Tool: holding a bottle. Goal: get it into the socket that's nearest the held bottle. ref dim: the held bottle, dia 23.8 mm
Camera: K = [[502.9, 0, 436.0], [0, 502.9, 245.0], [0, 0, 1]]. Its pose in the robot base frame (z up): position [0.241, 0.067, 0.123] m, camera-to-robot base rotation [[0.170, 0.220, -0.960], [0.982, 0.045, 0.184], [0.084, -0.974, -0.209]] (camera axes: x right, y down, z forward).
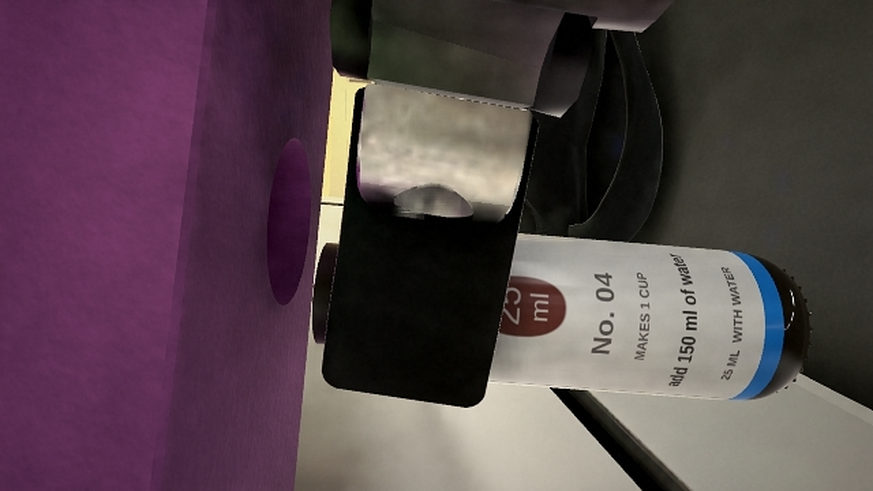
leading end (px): (323, 292)
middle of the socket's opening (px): (292, 222)
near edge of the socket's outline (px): (268, 214)
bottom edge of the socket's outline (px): (285, 305)
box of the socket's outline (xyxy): [267, 138, 310, 305]
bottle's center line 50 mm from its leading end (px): (633, 317)
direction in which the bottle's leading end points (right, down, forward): [-1.00, -0.08, -0.03]
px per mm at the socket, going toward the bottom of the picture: 5.8
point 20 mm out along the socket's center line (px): (408, 231)
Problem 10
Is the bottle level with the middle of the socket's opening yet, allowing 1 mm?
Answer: no
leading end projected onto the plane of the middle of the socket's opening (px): (275, 289)
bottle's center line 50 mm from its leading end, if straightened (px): (632, 315)
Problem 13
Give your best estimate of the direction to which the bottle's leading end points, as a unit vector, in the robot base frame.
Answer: [-0.16, -0.99, 0.00]
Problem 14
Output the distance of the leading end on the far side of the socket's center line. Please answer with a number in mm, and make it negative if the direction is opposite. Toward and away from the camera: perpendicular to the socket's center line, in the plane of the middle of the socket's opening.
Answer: -6.6
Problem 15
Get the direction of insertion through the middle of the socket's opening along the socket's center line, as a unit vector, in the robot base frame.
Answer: [-0.15, -0.99, 0.00]
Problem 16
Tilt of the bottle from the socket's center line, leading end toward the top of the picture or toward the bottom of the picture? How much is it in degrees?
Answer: 0°
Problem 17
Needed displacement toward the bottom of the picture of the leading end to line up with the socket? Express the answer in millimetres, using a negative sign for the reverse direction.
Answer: -11.2
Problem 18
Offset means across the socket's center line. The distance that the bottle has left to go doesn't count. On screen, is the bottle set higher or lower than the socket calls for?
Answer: lower
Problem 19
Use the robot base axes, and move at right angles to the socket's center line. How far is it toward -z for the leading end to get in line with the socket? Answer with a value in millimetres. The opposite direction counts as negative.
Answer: -9.2
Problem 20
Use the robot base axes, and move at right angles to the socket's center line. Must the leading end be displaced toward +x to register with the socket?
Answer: no
